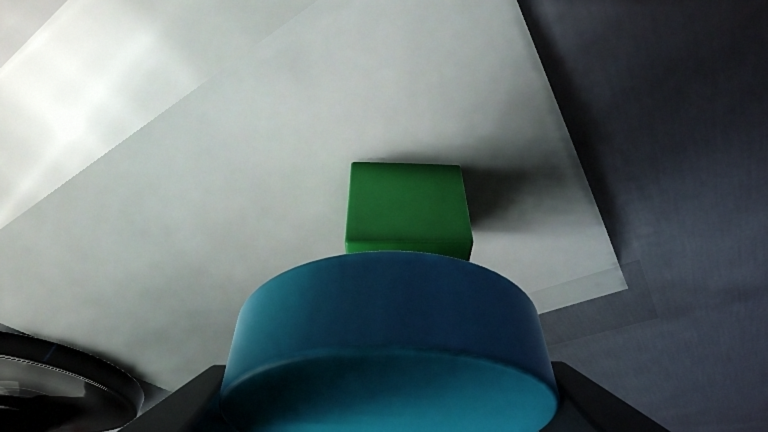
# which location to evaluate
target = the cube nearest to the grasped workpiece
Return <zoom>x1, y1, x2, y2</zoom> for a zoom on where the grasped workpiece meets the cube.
<zoom>230, 22, 640, 432</zoom>
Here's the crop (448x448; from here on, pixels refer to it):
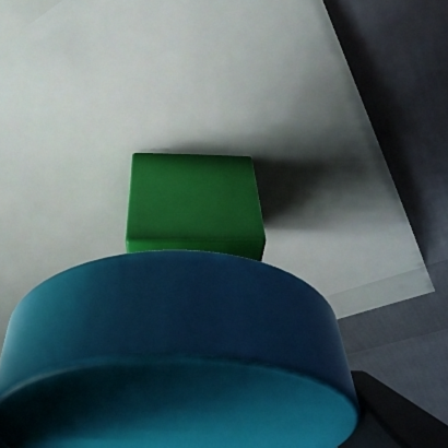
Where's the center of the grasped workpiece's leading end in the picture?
(172, 343)
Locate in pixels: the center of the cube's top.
(193, 282)
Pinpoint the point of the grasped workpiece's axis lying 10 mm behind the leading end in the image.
(173, 406)
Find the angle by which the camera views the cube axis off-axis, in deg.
55
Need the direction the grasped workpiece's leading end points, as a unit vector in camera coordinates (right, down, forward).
[0.00, -0.75, 0.67]
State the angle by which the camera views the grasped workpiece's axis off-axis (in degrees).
64
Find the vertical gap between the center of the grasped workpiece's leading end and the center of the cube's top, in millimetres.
20
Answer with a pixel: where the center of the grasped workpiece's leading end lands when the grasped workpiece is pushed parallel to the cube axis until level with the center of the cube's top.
(172, 247)
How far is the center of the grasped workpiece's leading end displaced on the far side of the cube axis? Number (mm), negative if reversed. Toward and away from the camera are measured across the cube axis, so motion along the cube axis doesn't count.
-11
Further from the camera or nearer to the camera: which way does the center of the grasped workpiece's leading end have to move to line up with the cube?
Further
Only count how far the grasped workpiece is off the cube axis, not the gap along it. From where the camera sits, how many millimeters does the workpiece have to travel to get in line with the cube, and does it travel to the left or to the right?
4 mm, to the right
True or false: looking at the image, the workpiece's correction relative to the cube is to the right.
True
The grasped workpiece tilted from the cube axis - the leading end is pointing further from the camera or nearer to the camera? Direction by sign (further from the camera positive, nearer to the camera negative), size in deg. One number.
-1
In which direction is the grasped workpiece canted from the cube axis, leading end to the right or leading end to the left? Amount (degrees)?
0 degrees
